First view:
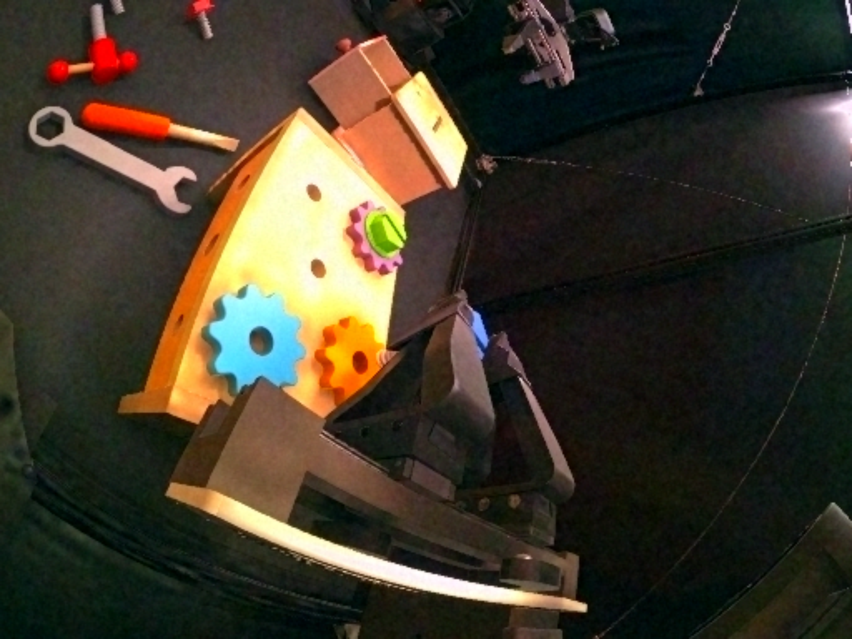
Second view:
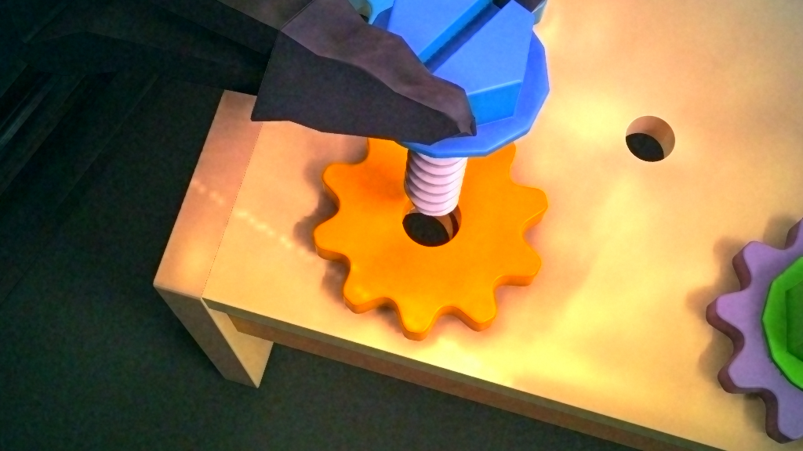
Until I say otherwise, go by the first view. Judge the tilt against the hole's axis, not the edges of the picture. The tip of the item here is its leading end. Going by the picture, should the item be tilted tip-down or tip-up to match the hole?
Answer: tip-up

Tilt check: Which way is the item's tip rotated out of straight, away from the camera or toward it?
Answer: The tip is rotated 8° away from the camera.

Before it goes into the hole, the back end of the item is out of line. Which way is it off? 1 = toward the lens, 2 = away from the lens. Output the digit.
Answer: 1

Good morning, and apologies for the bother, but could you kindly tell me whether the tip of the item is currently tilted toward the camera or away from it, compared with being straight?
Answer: Away
